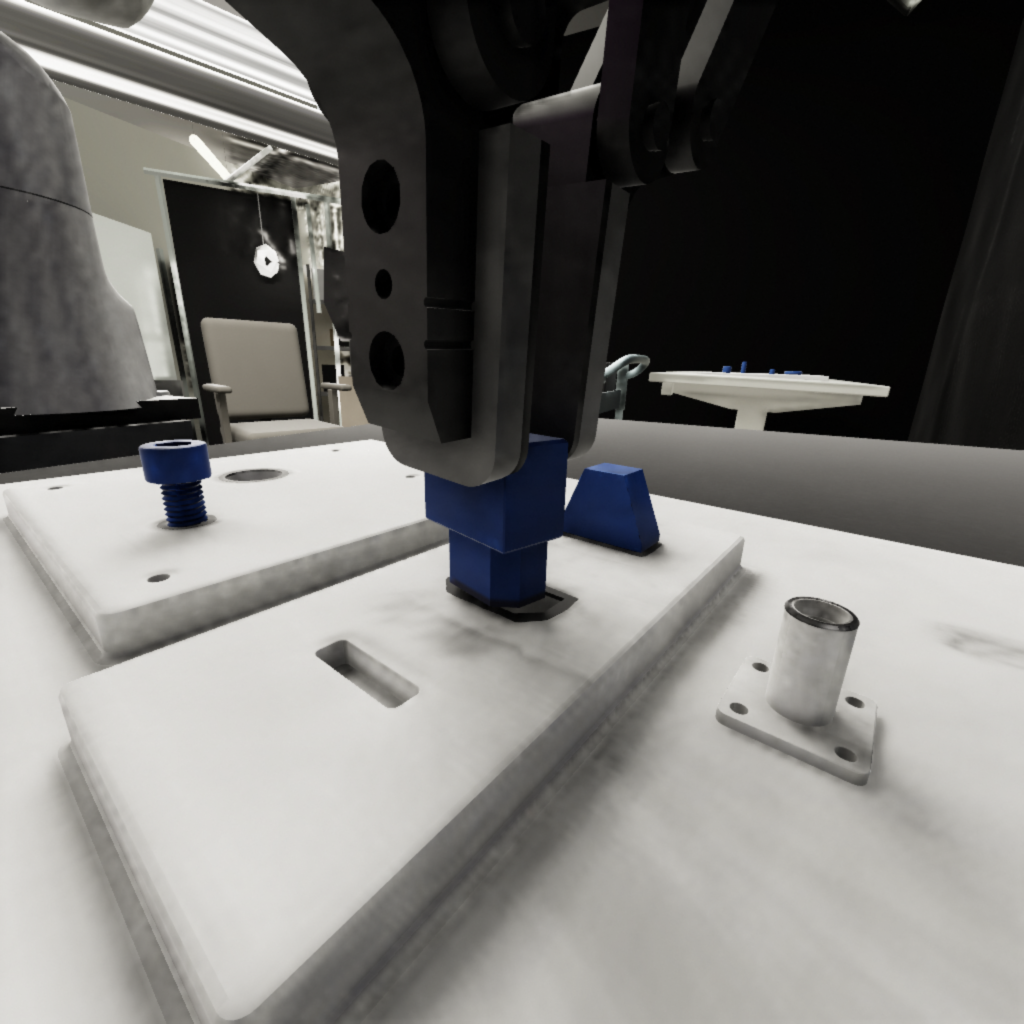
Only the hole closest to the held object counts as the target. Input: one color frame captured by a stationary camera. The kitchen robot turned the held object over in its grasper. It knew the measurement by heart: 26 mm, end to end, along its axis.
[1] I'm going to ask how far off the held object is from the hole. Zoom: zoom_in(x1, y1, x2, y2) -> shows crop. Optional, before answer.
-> zoom_in(320, 420, 610, 710)
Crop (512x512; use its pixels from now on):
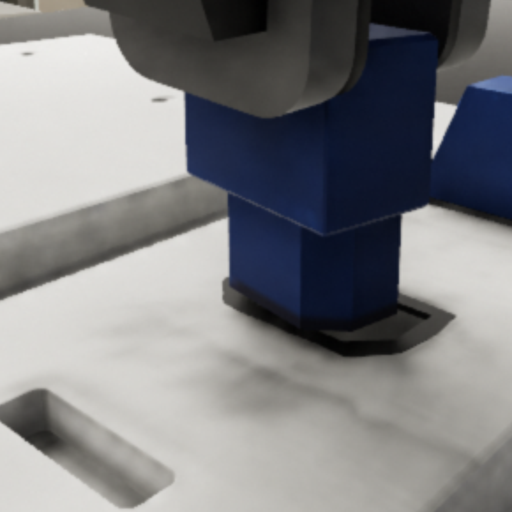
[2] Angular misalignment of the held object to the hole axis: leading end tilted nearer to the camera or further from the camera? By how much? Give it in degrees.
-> 1 degree nearer
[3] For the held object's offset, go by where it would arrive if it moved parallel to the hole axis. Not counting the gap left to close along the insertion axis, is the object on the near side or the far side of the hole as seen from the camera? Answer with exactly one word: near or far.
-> near
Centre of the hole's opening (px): (327, 303)
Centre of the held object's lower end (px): (300, 293)
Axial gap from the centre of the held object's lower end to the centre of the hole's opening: 2.1 mm
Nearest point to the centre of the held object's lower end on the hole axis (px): (328, 284)
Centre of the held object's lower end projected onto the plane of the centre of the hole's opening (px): (300, 313)
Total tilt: 1 degree
